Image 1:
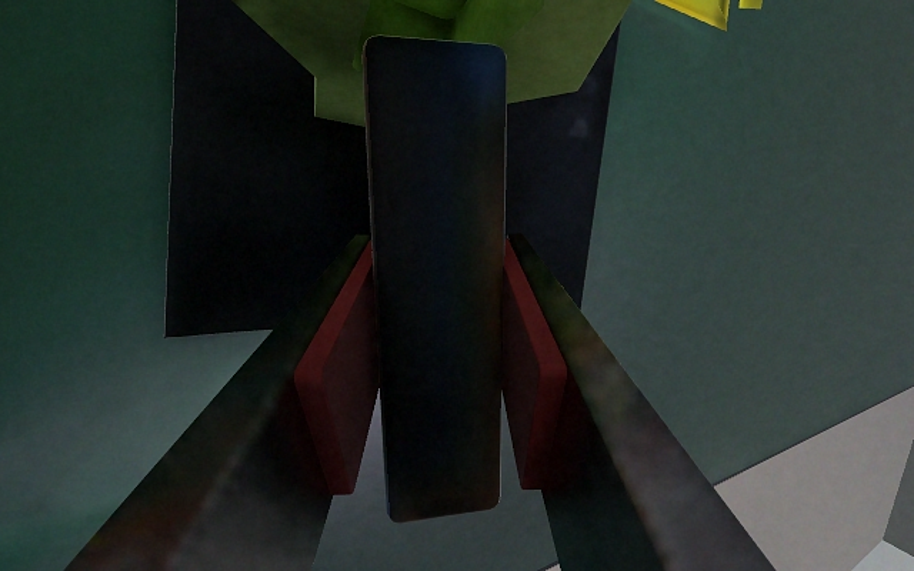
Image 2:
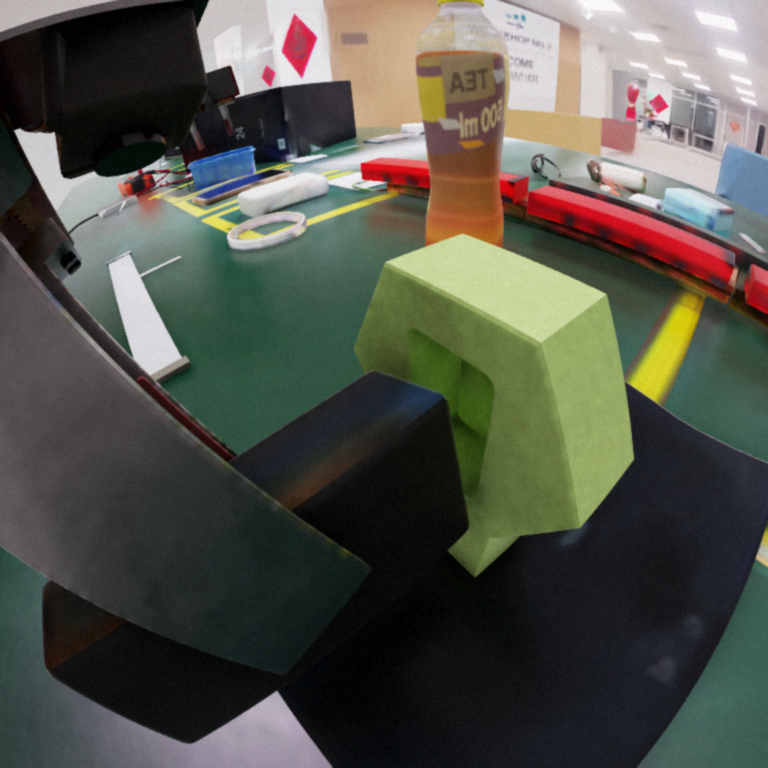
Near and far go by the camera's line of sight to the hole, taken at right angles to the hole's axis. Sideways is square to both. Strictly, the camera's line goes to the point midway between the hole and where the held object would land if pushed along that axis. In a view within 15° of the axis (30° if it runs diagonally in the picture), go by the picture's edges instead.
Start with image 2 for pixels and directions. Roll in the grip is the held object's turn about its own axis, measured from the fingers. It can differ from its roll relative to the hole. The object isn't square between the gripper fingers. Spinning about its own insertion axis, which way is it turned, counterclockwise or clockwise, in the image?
clockwise

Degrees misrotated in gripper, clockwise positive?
+7.9°

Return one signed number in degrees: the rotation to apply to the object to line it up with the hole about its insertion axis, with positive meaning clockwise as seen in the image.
15.2

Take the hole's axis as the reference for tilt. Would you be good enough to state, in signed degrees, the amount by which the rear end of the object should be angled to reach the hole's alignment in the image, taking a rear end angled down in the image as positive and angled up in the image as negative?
-3.8°

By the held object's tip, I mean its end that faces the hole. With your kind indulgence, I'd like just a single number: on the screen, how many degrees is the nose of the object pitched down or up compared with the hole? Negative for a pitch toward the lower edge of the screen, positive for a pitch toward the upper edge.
+3.8°

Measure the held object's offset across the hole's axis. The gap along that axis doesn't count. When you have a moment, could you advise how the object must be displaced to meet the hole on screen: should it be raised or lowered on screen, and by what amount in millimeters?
Raised, 3.2 mm

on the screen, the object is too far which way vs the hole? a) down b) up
a

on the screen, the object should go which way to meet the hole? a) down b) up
b

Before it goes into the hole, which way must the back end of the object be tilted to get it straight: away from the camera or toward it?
The back end must be tilted 3.5° away from the camera.

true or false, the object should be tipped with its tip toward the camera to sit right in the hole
true

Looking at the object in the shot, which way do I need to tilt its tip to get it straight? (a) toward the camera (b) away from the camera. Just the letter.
a

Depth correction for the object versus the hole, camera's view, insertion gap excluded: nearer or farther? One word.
nearer
